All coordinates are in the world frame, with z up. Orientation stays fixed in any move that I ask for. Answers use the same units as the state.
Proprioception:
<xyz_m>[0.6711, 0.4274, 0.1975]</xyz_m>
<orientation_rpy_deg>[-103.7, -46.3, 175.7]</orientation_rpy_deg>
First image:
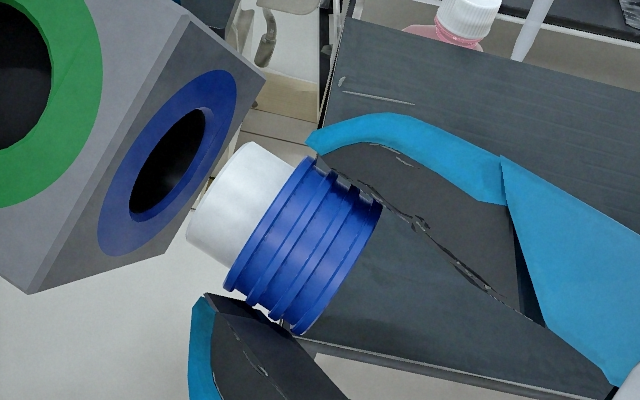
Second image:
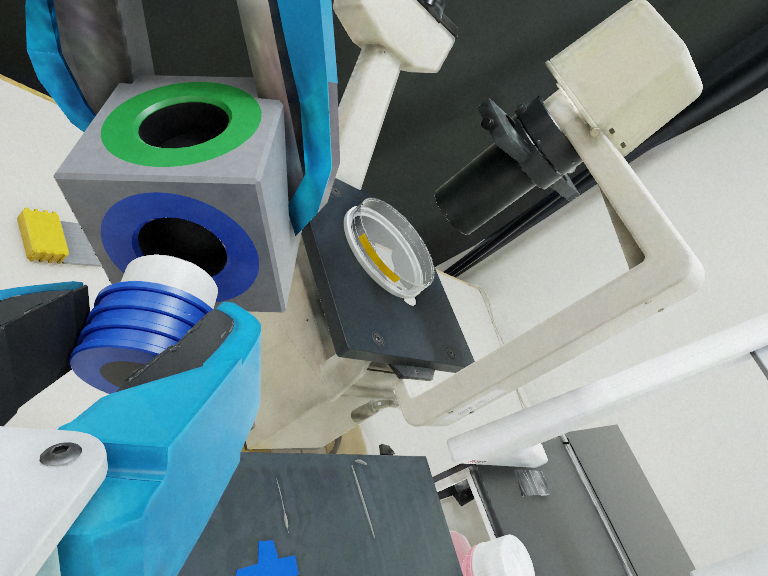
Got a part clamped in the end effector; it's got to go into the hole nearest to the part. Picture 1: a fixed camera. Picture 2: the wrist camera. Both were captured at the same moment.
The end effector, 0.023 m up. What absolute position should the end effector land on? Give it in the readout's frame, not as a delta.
[0.6711, 0.4274, 0.2205]
